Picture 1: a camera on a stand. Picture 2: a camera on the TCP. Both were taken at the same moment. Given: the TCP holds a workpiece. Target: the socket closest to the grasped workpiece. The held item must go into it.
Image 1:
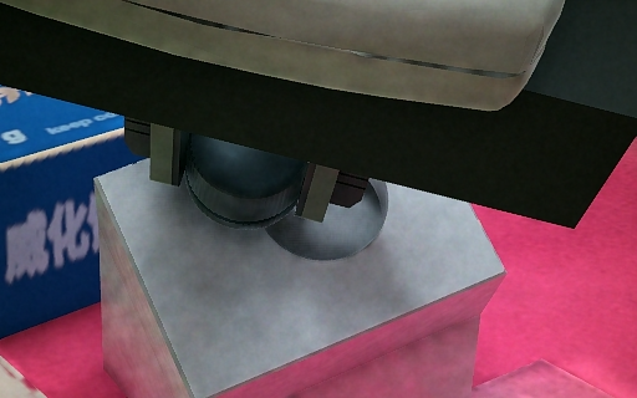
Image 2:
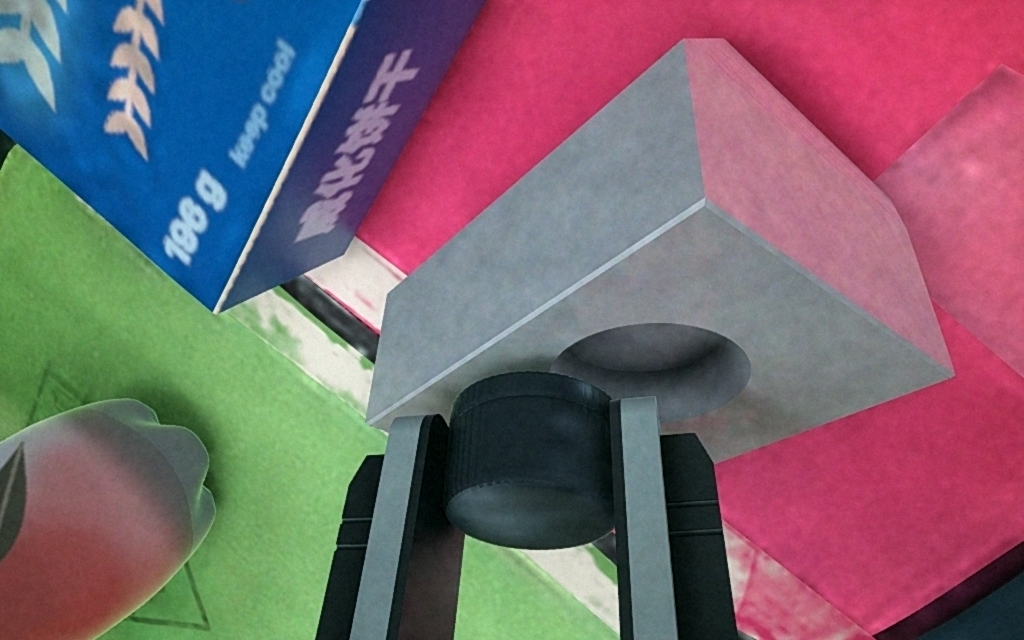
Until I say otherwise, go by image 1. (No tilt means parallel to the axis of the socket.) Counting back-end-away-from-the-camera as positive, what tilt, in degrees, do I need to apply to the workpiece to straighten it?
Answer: -3 degrees
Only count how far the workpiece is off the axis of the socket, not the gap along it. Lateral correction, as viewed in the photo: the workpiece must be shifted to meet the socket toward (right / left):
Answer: Right
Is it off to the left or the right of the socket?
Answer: left
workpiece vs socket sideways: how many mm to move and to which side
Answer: 19 mm, right
